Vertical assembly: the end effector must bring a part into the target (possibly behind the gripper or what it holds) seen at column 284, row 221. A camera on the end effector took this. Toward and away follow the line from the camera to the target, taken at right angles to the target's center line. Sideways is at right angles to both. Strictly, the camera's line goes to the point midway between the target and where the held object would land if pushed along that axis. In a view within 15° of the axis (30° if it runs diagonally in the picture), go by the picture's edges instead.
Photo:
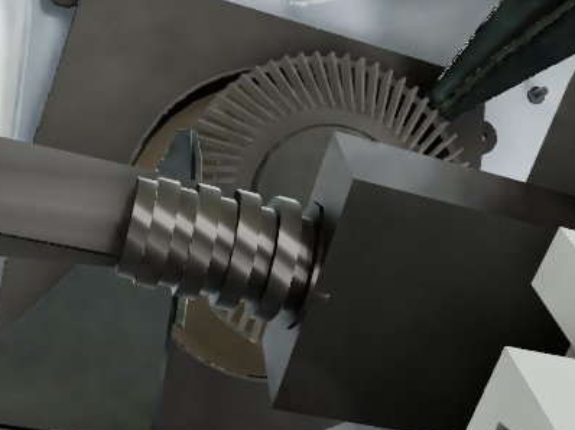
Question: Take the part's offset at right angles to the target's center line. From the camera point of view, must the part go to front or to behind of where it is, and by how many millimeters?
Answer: To front, 8.2 mm
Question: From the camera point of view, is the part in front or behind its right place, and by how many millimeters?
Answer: Behind, 8.2 mm
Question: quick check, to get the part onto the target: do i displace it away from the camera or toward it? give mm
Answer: toward the camera, 8.2 mm
